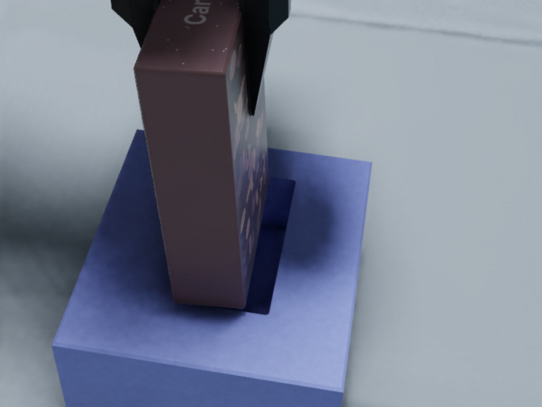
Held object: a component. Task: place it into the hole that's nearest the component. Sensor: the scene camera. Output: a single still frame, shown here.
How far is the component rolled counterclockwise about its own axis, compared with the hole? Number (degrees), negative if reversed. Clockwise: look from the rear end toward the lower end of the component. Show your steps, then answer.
Across its lower end, its midline runs from (190, 236) to (258, 242)
Matched to the hole, that would run from (190, 236) to (257, 242)
So it's rolled about 2° counterclockwise
Answer: 2
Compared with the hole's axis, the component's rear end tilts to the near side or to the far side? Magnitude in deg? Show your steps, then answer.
If it were straight, the component would be seen about 41° from end-on
It's seen about 42° from end-on
Its rear end leans 42 - 41 = 1° to the far side, so its lower end points to the near side
Answer: 1° to the far side
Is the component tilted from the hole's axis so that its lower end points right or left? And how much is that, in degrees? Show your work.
Lower end at (224, 239)
50 mm back along its center line: (212, 121)
If it were straight, that would be at (224, 123)
The difference has a component of 12.2 px left
At about 3.54 px/mm, that's 12.2 / 3.54 = 3.4 mm
Its rear end leans asin(3.4 / 50) = 4° that way, so its lower end points right
Answer: 4° right
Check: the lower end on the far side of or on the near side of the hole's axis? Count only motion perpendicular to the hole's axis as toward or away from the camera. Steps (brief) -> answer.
Lower end at (224, 239), hole at (244, 237)
Gap along the axis ≈ 1.3 mm
Pushed straight in, it lands at (224, 242)
Its miss has a component of 4.8 px to the near side
Scale that way ≈ 2.33 px/mm
Offset = 4.8 / 2.33 = 2.1 mm
Answer: Near side
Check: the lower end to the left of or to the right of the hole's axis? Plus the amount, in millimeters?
6.5 mm left
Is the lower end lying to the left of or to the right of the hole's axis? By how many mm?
6.5 mm left
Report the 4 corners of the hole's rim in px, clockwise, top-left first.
(223, 169), (296, 180), (268, 315), (185, 302)
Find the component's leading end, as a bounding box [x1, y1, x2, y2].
[173, 177, 269, 310]
